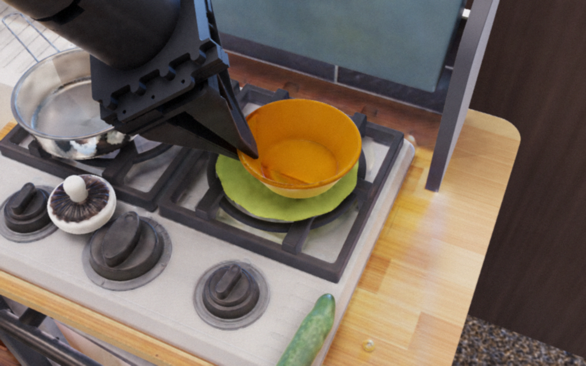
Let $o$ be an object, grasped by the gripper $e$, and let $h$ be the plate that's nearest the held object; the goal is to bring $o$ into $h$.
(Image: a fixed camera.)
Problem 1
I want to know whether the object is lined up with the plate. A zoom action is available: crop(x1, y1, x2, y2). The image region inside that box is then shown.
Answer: crop(140, 80, 420, 360)
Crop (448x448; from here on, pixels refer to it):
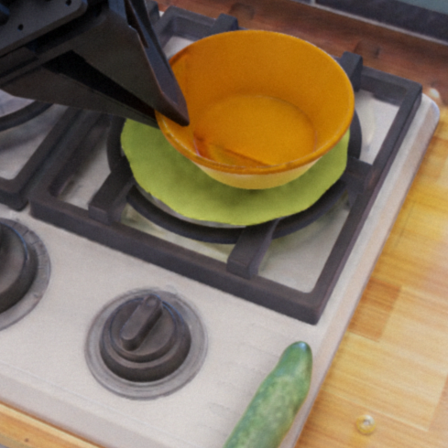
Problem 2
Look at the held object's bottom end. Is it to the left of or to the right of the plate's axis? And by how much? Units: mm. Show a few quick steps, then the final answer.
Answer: Lower end at [254, 142], plate at [241, 128]
Gap along the axis ≈ 11.0 mm
Pushed straight in, it lands at [254, 159]
Its miss has a component of 13.0 px to the right
Scale that way ≈ 2.34 px/mm
Offset = 13.0 / 2.34 = 5.6 mm
Final answer: right, 5.6 mm
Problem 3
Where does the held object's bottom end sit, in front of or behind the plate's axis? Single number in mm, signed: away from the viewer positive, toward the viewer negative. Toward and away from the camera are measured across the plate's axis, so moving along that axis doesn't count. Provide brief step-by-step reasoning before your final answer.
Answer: Lower end at [254, 142], plate at [241, 128]
Gap along the axis ≈ 11.0 mm
Pushed straight in, it lands at [254, 159]
Its miss has a component of 30.7 px toward the viewer
Scale that way ≈ 1.8 px/mm
Offset = 30.7 / 1.8 = 17.1 mm
Final answer: -17.1
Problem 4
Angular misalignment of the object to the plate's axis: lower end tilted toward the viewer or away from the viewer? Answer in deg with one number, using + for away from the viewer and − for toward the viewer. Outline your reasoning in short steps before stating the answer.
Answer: If it were straight, the object would be seen about 40° from end-on
It's seen about 44° from end-on
Its rear end leans 44 - 40 = 4° away from the viewer, so its lower end points toward the viewer
Final answer: -4
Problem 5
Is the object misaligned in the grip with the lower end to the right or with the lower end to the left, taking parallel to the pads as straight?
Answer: left
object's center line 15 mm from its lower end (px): [254, 116]
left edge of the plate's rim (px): [148, 129]
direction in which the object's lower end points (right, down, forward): [0.02, 0.68, 0.73]
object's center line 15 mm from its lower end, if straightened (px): [254, 118]
